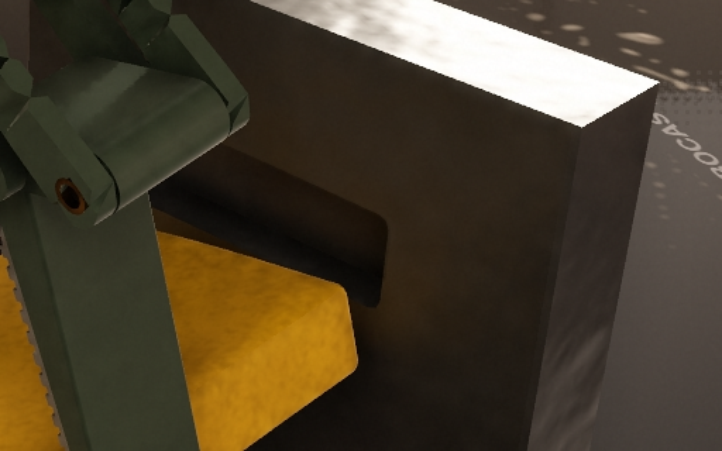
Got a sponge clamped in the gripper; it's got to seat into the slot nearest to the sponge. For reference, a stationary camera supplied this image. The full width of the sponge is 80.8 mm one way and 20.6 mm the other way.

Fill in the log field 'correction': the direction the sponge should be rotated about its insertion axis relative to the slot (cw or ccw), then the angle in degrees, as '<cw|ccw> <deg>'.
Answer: cw 12
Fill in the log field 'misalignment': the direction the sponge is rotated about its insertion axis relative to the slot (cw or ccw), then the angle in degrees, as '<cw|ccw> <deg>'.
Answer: ccw 12
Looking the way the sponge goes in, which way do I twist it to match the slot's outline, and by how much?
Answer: Clockwise, 12°
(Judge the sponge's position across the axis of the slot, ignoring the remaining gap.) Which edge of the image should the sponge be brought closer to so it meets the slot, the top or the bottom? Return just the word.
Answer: top
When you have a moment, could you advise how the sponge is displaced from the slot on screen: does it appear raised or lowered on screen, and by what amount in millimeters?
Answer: Lowered, 15 mm
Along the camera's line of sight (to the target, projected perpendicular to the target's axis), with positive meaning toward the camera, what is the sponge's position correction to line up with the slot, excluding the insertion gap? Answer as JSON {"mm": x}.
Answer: {"mm": 12}
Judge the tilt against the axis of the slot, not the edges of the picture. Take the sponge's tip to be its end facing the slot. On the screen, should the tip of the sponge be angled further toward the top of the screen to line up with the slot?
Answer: No
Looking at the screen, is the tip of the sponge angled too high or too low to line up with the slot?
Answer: Too high
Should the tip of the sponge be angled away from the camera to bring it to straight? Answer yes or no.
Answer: yes
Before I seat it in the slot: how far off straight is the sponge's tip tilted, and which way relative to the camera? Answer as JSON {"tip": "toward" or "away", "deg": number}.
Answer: {"tip": "toward", "deg": 7}
